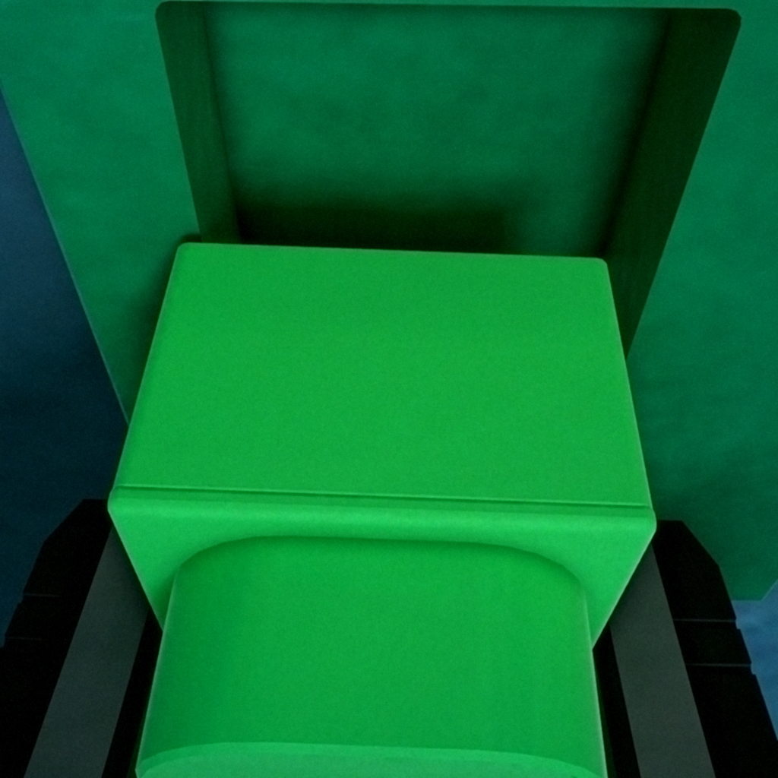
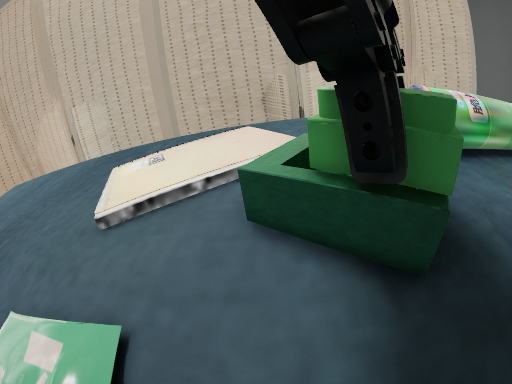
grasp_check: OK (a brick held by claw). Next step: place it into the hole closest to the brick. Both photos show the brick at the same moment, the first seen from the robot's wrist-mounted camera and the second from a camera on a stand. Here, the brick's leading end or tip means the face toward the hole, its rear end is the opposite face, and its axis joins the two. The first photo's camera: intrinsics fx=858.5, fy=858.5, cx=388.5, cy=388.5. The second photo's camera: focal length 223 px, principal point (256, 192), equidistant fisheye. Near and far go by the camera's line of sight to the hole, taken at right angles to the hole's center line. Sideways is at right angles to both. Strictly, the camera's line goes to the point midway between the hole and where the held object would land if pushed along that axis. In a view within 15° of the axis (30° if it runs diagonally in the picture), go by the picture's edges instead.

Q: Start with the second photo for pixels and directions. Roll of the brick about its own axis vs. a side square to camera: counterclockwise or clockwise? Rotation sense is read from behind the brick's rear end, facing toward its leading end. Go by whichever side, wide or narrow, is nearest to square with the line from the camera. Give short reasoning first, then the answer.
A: Across its leading end, its midline runs from (323, 156) to (449, 179)
Square to the camera, that would run from (320, 158) to (447, 175)
So it's rolled about 7° clockwise
Answer: clockwise
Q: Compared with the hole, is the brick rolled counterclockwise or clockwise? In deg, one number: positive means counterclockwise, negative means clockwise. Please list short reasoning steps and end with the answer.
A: Across its leading end, its midline runs from (323, 156) to (449, 179)
Matched to the hole, that would run from (322, 156) to (449, 178)
So it's rolled about 1° clockwise
Answer: -1
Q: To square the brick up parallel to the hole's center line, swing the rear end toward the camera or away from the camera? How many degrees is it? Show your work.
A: If it were straight, the brick would be seen about 69° from end-on
It's seen about 68° from end-on
Its rear end leans 69 - 68 = 1° toward the camera, so its leading end points away from the camera
Answer: away, 1°
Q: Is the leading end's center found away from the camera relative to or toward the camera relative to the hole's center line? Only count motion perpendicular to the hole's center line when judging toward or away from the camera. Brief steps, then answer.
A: The second photo: leading end at (384, 165), hole at (354, 161)
The first photo: leading end at (384, 482), hole at (424, 370)
Let g be the gap along the axis, d the offset away from the second photo's camera, and s the offset to the right in the second photo
s ≈ 14.9 mm
In the second photo it looks -1.1 mm out along the axis: 0.94 g + 0.35 d - 0.02 s = -1.1
In the first photo it looks -4.4 mm across the axis (right is positive): 0.99 d + 0.13 s = -4.4
Solving: g = 1.5 mm, d = -6.4 mm
Answer: toward
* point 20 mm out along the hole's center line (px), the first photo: (429, 574)
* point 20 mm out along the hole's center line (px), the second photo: (354, 122)
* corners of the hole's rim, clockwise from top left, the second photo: (280, 164), (310, 145), (420, 160), (419, 189)
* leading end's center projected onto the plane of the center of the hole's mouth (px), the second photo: (383, 169)
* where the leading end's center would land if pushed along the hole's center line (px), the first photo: (384, 469)
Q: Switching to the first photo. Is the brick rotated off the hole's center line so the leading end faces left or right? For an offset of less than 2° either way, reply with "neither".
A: neither
